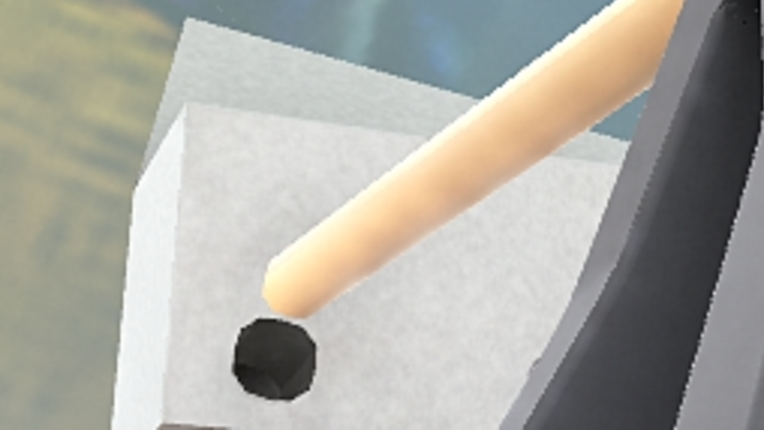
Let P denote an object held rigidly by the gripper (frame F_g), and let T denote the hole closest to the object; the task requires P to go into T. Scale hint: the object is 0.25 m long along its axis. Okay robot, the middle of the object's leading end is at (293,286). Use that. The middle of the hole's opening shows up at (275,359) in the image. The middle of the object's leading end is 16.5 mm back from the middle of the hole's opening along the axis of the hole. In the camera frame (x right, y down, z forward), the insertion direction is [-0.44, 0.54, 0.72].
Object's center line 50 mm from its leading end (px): (455,171)
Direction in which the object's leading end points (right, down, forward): [-0.46, 0.38, 0.80]
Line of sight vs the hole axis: 26°
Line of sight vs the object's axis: 20°
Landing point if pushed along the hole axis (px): (251,342)
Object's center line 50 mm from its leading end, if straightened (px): (450,81)
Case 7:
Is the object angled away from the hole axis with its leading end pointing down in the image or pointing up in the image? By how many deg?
Up, 10°
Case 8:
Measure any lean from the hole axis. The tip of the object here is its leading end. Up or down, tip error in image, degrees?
Up 10°
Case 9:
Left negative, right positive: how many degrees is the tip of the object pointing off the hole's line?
-2°
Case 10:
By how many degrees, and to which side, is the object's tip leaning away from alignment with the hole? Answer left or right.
2 degrees, left
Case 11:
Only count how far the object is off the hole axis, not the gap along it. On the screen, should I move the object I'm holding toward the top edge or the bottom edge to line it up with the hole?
bottom
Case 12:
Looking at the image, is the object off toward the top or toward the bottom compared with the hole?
It's off toward the top of the image.
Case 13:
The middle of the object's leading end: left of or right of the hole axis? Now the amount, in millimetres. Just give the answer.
Left, 3.0 mm
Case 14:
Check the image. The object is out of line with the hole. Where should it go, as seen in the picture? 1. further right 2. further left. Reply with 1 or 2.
1
